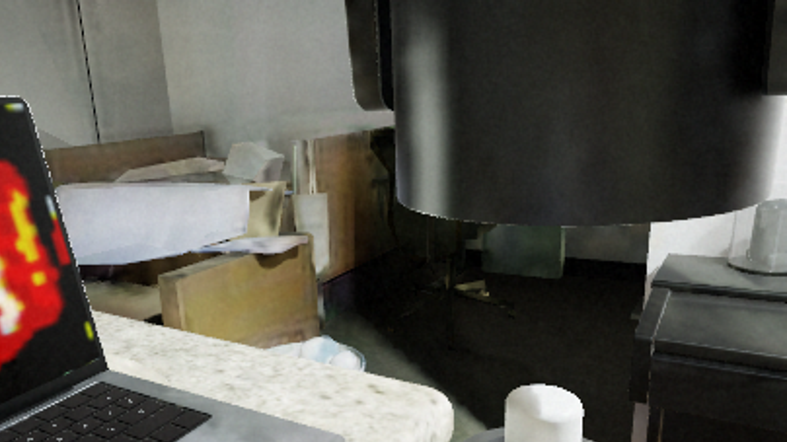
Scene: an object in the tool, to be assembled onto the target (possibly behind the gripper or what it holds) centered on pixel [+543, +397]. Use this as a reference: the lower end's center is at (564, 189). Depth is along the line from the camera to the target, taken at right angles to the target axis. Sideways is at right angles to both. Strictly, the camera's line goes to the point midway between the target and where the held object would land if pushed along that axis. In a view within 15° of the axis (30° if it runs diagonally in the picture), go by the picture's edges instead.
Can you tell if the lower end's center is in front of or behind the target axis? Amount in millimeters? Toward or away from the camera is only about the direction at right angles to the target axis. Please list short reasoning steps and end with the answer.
Lower end at (564, 189), target at (543, 397)
Gap along the axis ≈ 34.4 mm
Pushed straight on, it lands at (554, 390)
Its miss has a component of 8.8 px away from the viewer
Scale that way ≈ 2.65 px/mm
Offset = 8.8 / 2.65 = 3.3 mm
=> Behind, 3.3 mm
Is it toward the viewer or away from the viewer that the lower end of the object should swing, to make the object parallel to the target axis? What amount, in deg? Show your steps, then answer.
If it were straight, the object would be seen about 81° from end-on
It's seen about 80° from end-on
Its top leans 81 - 80 = 1° toward the viewer, so its lower end points away from the viewer
=> Toward, 1 degree
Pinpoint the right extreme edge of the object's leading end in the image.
(766, 184)
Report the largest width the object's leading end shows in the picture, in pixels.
375 px
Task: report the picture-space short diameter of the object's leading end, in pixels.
63 px
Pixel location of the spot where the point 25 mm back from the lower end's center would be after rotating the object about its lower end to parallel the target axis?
(572, 16)
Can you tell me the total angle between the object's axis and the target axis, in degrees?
1 degree
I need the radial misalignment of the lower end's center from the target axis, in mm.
3.8 mm
